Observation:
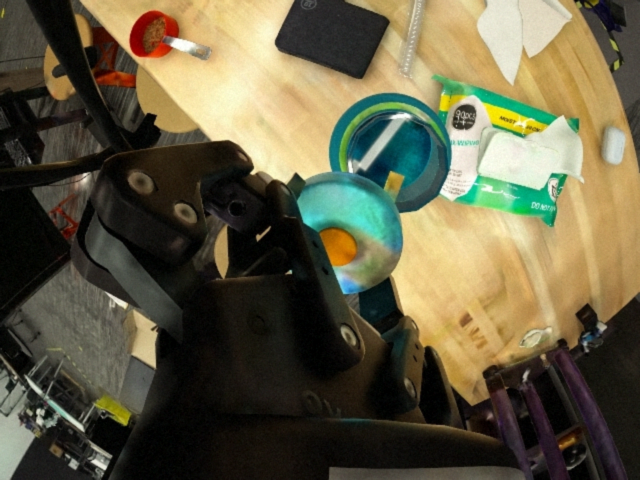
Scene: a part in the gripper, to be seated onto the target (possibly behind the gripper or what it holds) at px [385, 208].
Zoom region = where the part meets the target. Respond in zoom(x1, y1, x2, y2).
zoom(240, 120, 430, 310)
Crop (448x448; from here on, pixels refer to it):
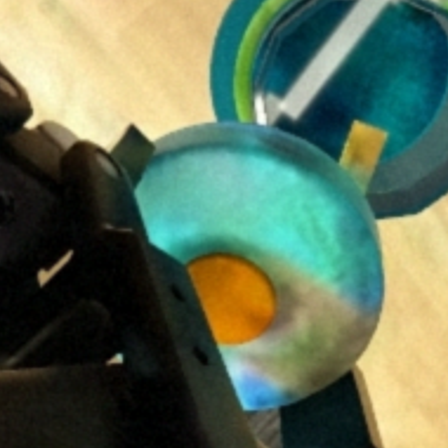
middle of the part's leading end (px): (235,259)
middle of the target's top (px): (343,208)
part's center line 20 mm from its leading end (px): (223,304)
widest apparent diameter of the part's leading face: 287 px
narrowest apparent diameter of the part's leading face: 250 px
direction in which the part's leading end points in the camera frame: [0.18, -0.51, 0.84]
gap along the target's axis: 17.2 mm
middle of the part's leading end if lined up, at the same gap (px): (350,233)
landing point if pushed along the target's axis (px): (239,231)
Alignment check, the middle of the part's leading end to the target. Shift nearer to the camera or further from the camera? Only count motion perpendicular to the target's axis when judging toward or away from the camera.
nearer
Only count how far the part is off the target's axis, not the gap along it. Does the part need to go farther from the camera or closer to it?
Closer to the camera, by 5.0 mm.
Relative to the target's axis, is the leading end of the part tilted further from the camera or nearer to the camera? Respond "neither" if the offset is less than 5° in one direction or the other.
neither
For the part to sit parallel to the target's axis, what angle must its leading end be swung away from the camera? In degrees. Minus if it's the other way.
+4
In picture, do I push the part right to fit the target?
Yes
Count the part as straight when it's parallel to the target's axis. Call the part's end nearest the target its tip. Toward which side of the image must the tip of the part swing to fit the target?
Left
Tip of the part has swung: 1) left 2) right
2
